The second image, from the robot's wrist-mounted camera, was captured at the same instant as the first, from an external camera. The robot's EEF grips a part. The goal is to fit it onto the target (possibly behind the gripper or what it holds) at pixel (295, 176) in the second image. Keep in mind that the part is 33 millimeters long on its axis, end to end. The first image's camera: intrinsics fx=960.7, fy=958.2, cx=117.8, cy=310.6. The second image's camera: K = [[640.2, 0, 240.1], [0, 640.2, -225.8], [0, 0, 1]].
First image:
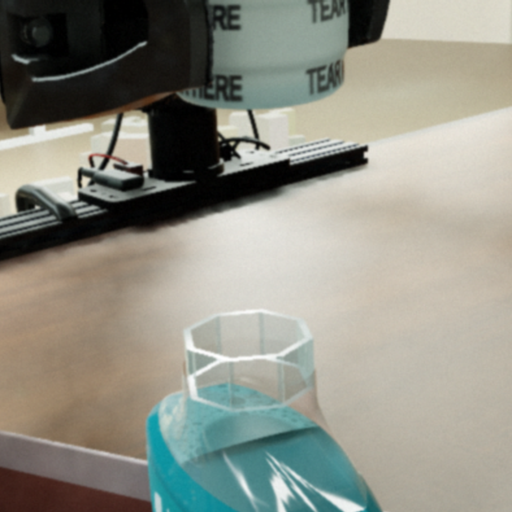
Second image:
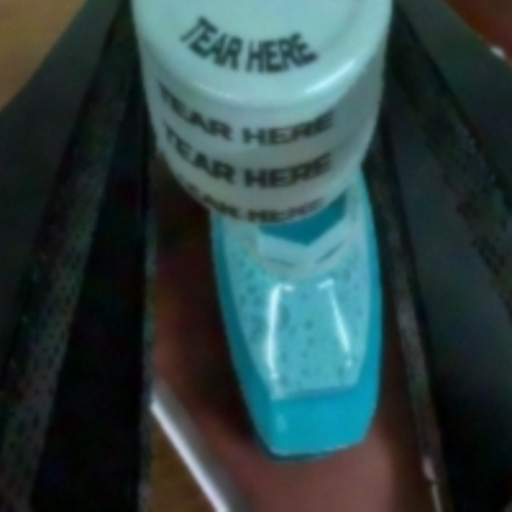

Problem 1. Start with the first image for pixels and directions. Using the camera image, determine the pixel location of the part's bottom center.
(257, 89)
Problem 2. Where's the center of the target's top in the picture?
(246, 333)
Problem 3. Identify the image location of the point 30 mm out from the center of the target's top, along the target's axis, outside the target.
(238, 188)
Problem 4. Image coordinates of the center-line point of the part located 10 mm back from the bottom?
(257, 34)
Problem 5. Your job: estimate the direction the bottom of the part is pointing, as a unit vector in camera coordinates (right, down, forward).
[0.07, 0.89, 0.44]
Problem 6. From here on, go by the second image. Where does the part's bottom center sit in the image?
(263, 104)
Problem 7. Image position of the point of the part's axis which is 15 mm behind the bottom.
(262, 51)
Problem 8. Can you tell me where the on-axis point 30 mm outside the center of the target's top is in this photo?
(299, 121)
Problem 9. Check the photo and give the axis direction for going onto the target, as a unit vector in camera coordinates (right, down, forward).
[0.03, 0.74, 0.67]
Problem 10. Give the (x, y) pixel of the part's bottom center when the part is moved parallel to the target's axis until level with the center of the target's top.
(265, 198)
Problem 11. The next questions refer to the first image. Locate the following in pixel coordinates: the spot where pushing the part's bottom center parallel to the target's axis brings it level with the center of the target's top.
(267, 322)
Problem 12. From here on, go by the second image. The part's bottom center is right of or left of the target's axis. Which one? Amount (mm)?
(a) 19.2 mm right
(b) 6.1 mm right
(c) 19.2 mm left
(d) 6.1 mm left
d
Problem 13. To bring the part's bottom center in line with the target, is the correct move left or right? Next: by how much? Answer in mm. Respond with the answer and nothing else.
6.1 mm right
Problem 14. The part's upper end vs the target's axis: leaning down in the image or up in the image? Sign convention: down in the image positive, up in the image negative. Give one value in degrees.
-5.0
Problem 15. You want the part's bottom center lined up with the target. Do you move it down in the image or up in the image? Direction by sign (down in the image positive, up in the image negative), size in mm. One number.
-3.8
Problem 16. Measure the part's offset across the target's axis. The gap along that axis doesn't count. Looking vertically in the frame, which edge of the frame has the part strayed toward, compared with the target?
The bottom edge
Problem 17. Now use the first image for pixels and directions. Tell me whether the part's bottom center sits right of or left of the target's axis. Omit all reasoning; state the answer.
right
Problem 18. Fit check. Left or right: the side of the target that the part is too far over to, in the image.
Right
